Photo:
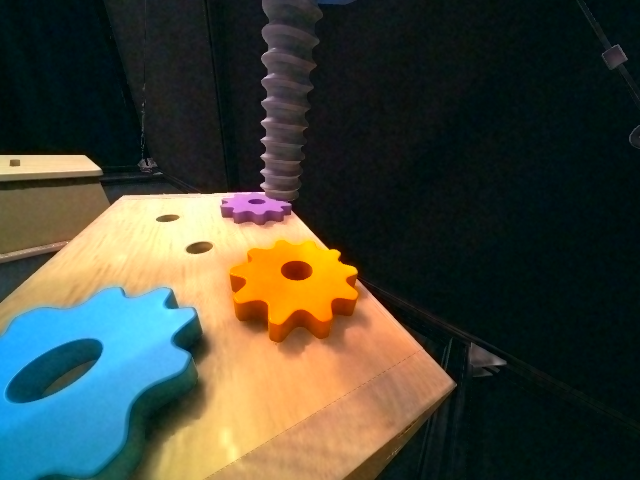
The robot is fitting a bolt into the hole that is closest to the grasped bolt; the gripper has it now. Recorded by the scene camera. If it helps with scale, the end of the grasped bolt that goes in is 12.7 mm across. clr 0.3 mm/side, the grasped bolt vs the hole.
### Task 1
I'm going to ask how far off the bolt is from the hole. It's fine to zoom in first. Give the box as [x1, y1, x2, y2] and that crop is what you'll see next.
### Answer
[60, 10, 430, 380]
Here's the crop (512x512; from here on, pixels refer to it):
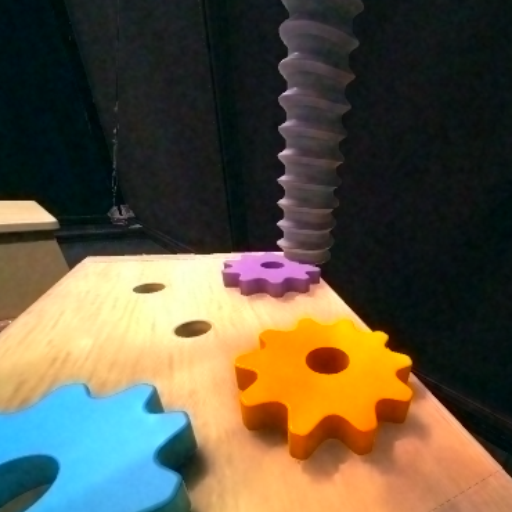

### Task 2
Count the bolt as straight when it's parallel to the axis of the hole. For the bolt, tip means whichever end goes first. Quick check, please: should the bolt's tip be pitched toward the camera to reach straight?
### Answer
Yes

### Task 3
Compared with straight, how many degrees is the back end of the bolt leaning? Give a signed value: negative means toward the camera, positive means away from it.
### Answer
-4°

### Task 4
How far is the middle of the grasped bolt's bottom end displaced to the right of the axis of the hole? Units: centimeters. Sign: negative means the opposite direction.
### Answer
-0.62

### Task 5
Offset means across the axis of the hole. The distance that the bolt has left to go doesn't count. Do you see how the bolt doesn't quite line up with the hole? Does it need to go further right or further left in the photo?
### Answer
It needs to go further right.

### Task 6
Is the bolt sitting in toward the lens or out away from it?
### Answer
in

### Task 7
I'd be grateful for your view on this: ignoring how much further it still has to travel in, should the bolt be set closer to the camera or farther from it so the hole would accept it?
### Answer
farther

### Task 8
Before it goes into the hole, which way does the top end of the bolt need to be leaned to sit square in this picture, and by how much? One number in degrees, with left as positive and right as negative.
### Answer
4°

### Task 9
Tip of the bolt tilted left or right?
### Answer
Left

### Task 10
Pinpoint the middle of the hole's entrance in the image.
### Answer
x=328, y=359

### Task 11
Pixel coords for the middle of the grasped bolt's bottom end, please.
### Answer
x=307, y=256

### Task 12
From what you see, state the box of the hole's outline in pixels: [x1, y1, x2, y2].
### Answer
[305, 346, 349, 374]

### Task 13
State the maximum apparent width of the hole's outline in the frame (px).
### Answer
44 px

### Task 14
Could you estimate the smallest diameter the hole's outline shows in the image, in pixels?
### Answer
27 px

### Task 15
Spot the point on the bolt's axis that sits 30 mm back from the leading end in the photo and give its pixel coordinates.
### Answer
x=320, y=85

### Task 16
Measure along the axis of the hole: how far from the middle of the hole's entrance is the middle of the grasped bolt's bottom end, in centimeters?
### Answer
3.33 cm

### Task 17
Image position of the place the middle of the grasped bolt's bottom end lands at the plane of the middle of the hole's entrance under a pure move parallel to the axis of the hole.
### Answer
x=306, y=370

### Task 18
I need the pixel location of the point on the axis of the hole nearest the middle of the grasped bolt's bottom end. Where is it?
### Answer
x=334, y=252

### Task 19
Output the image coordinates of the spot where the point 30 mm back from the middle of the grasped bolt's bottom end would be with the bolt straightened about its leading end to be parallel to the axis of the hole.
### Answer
x=309, y=86
